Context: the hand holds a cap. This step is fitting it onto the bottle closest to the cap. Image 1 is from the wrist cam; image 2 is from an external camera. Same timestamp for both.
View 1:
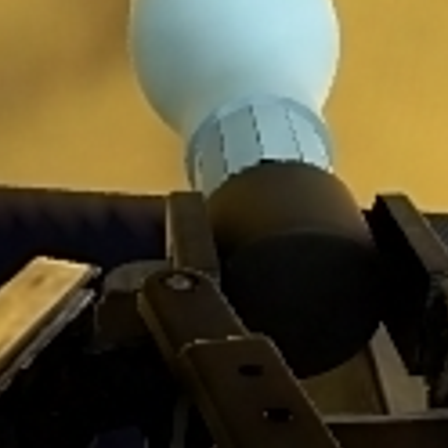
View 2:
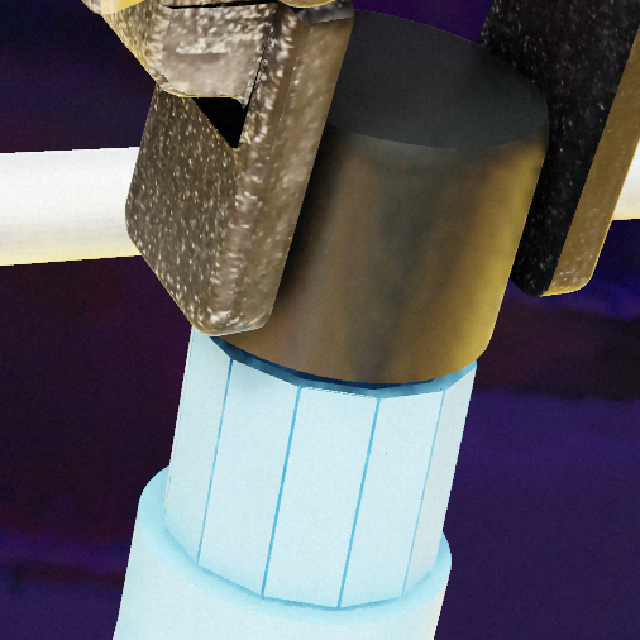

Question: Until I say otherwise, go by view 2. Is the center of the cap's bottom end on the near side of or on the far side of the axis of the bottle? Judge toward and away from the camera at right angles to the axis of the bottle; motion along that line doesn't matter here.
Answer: Far side
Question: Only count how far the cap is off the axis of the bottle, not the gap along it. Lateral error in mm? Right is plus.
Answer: -1.6 mm
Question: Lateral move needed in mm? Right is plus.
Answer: 1.6 mm
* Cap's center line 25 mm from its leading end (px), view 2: [374, 86]
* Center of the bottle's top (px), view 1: [273, 221]
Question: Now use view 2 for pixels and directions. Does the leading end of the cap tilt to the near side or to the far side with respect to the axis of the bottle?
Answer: Far side
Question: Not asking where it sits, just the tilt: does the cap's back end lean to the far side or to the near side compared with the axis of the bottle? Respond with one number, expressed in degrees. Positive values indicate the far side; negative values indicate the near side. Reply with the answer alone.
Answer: -4
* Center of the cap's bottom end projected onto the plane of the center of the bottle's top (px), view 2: [321, 321]
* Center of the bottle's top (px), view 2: [334, 327]
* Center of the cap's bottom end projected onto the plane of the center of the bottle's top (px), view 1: [275, 228]
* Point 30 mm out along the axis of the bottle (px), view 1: [292, 311]
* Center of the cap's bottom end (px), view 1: [277, 237]
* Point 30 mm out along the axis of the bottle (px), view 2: [381, 73]
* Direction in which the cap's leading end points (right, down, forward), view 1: [0.01, -0.45, 0.89]
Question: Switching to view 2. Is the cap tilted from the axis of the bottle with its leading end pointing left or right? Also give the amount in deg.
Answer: Left, 2°
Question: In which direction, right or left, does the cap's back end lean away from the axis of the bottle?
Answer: Right
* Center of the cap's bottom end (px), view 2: [326, 290]
